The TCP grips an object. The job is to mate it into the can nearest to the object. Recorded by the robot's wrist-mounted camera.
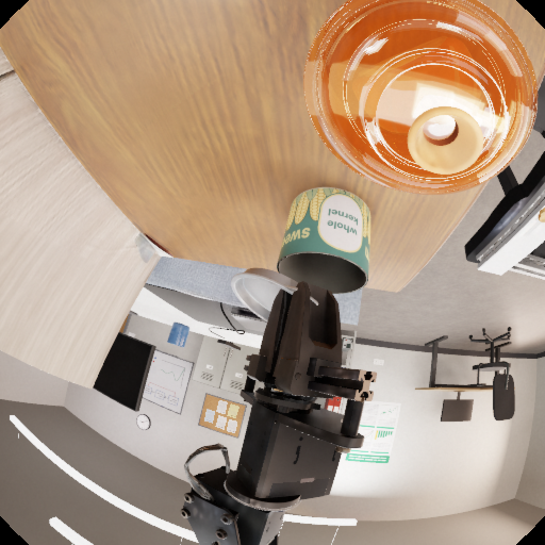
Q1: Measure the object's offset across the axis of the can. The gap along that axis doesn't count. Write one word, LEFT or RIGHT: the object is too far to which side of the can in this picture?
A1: LEFT
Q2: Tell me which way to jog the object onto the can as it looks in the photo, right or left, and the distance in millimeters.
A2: Right, 23.1 millimeters
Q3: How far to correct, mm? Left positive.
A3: -23.1 mm
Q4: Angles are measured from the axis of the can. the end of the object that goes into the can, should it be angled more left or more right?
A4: left
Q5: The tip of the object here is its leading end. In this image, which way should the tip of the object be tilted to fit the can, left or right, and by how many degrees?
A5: Left, 15.1 degrees
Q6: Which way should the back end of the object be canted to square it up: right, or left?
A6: It should be canted right.
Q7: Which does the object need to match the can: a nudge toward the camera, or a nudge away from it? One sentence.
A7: It needs a nudge away from the camera.
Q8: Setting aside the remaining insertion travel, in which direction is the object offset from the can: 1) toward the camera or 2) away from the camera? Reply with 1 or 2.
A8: 1
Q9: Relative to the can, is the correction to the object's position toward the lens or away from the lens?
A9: Away from the lens
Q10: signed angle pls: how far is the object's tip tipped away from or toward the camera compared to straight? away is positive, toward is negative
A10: +7.5°
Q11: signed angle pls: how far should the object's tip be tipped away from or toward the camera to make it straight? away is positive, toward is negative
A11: -7.5°
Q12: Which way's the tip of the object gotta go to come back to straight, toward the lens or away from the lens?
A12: Toward
